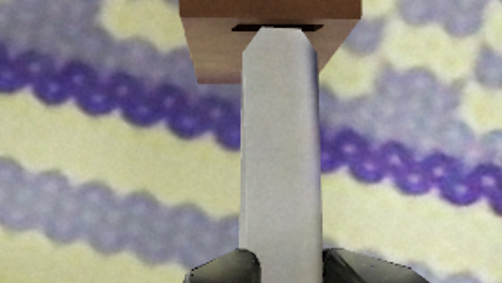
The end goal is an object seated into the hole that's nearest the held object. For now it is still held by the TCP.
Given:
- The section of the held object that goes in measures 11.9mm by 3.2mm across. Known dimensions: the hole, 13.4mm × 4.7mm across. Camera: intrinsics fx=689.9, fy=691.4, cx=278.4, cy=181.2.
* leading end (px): (279, 29)
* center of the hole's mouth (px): (276, 27)
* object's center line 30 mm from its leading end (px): (280, 234)
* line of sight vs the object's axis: 76.6°
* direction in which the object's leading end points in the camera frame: [-0.01, -1.00, 0.02]
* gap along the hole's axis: 0.2 mm
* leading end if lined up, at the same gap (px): (276, 29)
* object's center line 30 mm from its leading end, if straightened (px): (281, 234)

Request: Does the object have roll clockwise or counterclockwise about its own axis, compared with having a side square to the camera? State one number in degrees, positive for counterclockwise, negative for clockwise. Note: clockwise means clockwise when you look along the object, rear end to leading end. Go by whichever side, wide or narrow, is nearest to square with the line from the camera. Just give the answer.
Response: -9.6

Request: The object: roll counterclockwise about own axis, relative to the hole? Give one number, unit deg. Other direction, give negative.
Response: -5.3

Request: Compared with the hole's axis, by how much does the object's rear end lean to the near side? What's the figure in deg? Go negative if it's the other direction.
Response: -0.1
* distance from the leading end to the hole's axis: 0.5 mm
